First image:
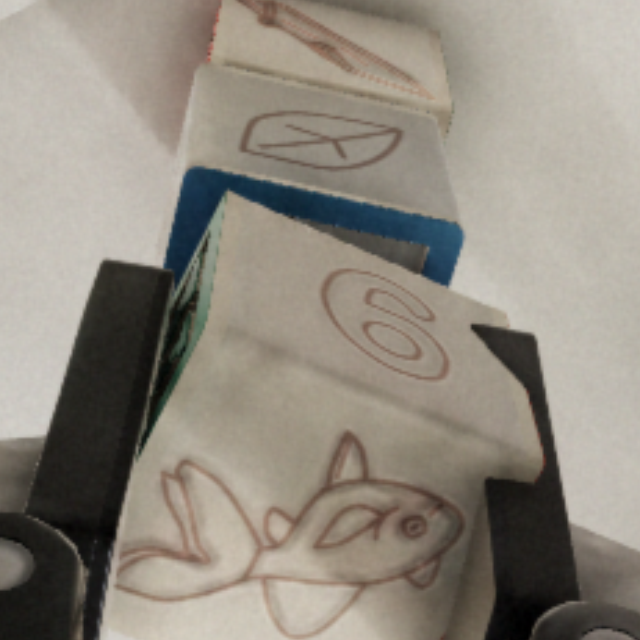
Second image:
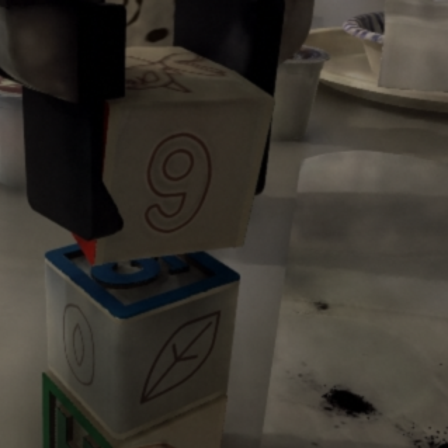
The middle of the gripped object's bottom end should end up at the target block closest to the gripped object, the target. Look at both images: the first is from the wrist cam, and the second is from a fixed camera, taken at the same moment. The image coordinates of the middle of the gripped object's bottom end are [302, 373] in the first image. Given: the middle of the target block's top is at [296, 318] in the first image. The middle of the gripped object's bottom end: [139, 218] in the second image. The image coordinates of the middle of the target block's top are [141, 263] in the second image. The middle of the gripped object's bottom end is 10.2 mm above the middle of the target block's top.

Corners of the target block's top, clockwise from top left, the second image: [41, 251], [158, 220], [244, 275], [118, 318]
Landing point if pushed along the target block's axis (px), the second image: [137, 264]
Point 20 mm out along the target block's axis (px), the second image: [145, 171]

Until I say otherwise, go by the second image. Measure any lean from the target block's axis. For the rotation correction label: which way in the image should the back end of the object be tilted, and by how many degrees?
Left, 4°

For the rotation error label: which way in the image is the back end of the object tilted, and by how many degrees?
Right, 4°

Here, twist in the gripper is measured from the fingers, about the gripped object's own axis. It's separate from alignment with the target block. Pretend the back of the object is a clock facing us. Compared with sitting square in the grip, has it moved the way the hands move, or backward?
It has moved the way the hands move, 15°.

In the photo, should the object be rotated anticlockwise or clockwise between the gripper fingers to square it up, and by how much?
It should be rotated 15° anticlockwise between the fingers.

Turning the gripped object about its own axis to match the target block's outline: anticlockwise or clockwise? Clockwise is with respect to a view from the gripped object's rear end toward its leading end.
Anticlockwise

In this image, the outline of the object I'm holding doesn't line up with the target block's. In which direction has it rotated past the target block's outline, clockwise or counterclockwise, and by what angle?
Clockwise, 12°.

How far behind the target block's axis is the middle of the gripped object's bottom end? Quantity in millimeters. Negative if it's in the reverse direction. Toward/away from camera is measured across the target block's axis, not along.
0

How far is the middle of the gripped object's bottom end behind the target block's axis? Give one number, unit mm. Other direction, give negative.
0
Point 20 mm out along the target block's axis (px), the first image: [295, 427]
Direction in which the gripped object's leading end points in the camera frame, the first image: [-0.04, -0.33, 0.94]
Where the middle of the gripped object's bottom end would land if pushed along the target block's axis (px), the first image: [302, 320]
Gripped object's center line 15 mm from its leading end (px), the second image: [148, 148]

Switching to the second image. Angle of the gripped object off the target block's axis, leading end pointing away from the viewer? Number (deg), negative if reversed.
3

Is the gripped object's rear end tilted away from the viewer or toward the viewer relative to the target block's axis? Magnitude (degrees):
3° toward
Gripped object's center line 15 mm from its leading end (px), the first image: [301, 450]

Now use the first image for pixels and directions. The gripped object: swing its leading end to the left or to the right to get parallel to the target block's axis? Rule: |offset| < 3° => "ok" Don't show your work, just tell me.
ok

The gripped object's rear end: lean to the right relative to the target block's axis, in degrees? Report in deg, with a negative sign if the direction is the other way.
0
